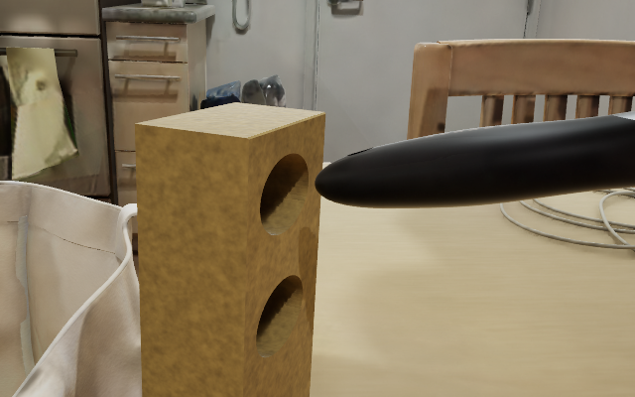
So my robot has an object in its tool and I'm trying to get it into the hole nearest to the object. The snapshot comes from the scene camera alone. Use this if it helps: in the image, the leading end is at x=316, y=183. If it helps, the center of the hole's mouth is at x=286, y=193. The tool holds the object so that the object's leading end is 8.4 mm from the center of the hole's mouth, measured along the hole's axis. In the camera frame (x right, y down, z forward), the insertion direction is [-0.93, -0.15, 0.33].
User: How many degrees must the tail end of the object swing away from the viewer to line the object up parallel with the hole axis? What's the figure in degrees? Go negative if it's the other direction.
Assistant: +4

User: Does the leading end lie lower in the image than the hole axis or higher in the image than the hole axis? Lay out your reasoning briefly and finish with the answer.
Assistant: Leading end at x=316, y=183, hole at x=286, y=193
Gap along the axis ≈ 8.4 mm
Pushed straight in, it lands at x=289, y=179
Its miss has a component of 14.5 px toward the top of the picture
Scale that way ≈ 3.49 px/mm
Offset = 14.5 / 3.49 = 4.2 mm
=> Higher

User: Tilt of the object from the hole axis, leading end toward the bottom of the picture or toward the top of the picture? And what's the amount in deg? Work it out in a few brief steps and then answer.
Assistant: Leading end at x=316, y=183
50 mm back along its center line: x=499, y=163
If it were straight, that would be at x=498, y=211
The difference has a component of 46.5 px toward the top of the picture
At about 3.94 px/mm, that's 46.5 / 3.94 = 11.8 mm
Its tail end leans asin(11.8 / 50) = 14° that way, so its leading end points toward the bottom of the picture
=> 14 degrees down

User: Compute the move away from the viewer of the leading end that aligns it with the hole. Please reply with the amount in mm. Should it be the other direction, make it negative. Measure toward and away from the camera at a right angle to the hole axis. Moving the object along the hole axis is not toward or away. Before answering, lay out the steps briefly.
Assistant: Leading end at x=316, y=183, hole at x=286, y=193
Gap along the axis ≈ 8.4 mm
Pushed straight in, it lands at x=289, y=179
Its miss has a component of 0.8 px away from the viewer
Scale that way ≈ 1.32 px/mm
Offset = 0.8 / 1.32 = 0.6 mm
=> -0.6

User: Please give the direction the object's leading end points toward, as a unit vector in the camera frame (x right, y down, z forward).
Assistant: [-0.92, 0.09, 0.38]

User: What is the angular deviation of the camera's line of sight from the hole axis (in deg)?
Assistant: 68
